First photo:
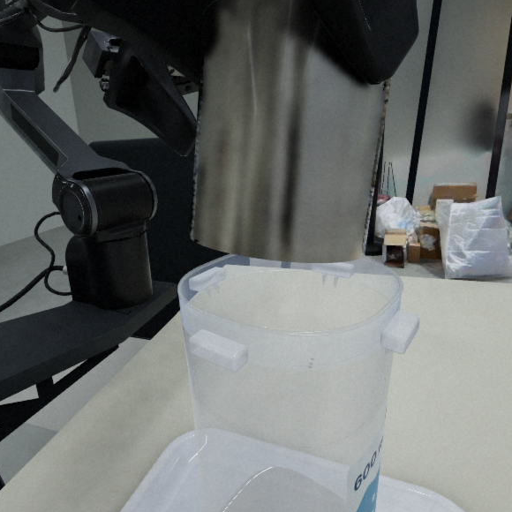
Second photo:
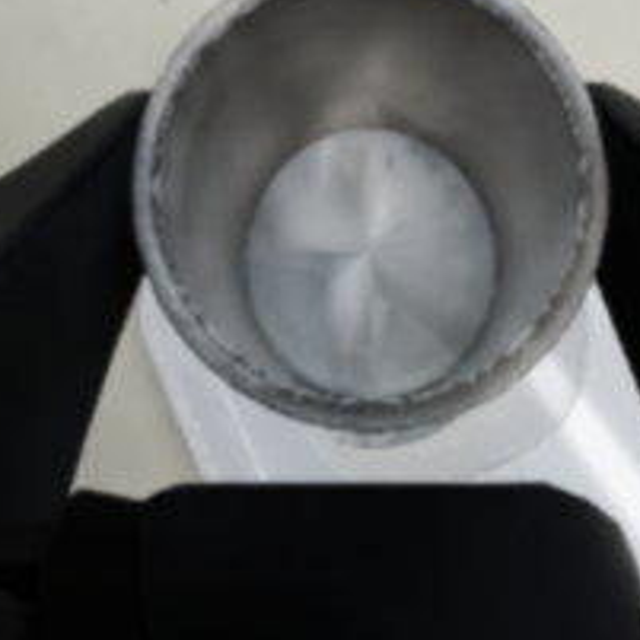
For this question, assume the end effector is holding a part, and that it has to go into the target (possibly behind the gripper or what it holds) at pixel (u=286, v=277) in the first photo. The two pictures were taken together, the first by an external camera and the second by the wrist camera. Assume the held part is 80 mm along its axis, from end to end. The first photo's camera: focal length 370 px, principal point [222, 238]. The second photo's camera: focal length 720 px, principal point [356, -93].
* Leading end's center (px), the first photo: [274, 240]
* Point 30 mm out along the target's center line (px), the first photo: [285, 199]
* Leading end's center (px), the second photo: [370, 264]
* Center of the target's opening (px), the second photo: [422, 290]
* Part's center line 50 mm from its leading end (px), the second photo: [369, 201]
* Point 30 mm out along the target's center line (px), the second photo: [430, 286]
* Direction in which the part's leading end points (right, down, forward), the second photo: [0.02, 0.62, 0.79]
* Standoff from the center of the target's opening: 11 mm
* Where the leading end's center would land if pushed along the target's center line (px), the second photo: [370, 266]
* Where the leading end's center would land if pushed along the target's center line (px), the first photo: [274, 265]
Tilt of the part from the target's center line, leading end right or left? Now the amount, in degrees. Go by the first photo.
Left, 7°
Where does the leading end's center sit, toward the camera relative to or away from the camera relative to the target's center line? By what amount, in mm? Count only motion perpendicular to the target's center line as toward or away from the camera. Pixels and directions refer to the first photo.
Away, 13 mm
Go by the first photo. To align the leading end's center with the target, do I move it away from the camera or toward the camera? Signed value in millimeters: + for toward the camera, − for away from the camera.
13
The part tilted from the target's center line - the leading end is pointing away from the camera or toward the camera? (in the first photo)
Toward
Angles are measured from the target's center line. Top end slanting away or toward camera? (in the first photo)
away
